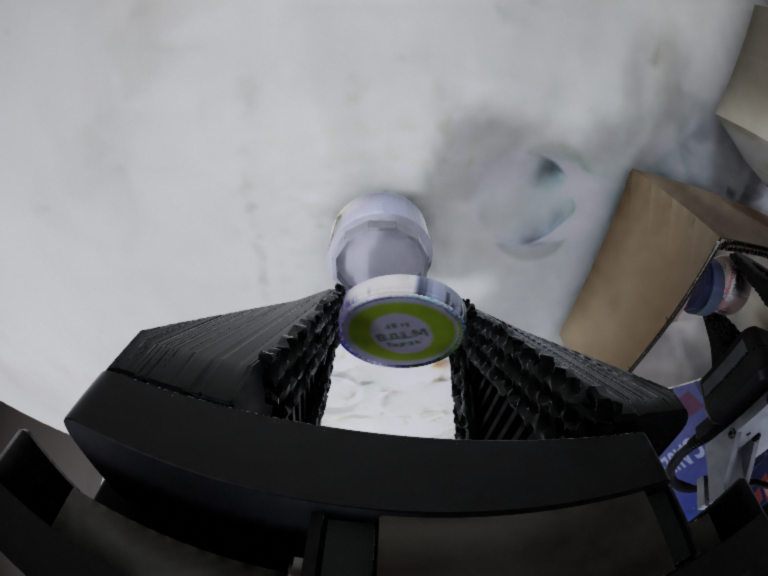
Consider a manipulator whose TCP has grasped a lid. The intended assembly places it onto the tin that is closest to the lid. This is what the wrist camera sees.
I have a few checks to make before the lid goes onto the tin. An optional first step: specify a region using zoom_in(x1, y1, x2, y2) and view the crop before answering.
zoom_in(310, 190, 540, 420)
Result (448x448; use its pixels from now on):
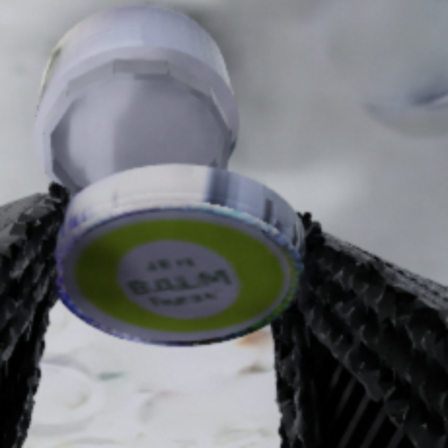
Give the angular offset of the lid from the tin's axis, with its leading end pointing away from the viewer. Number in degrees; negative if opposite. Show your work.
Leading end at [177, 252]
10 mm back along its center line: [174, 303]
If it were straight, that would be at [182, 299]
The difference has a component of 4.3 px away from the viewer
At about 4.11 px/mm, that's 4.3 / 4.11 = 1.0 mm
Its tail end leans asin(1.0 / 10) = 6° that way, so its leading end points toward the viewer
So: -6
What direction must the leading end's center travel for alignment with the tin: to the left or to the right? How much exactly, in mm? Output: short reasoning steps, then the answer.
Leading end at [177, 252], tin at [137, 154]
Gap along the axis ≈ 21.7 mm
Pushed straight on, it lands at [168, 169]
Its miss has a component of 29.8 px to the right
Scale that way ≈ 5.37 px/mm
Offset = 29.8 / 5.37 = 5.5 mm
So: left, 5.5 mm
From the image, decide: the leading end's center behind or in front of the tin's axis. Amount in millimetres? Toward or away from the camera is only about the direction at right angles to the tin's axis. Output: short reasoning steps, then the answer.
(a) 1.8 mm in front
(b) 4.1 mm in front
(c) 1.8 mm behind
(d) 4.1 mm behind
Leading end at [177, 252], tin at [137, 154]
Gap along the axis ≈ 21.7 mm
Pushed straight on, it lands at [168, 169]
Its miss has a component of 17.2 px away from the viewer
Scale that way ≈ 4.22 px/mm
Offset = 17.2 / 4.22 = 4.1 mm
So: d
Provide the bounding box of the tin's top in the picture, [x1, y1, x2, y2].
[43, 72, 231, 223]
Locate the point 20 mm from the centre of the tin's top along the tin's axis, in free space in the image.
[141, 230]
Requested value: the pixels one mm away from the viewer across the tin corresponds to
4.3
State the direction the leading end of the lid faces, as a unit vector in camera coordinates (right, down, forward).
[0.08, -0.73, 0.68]
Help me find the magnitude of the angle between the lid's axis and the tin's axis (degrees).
10°
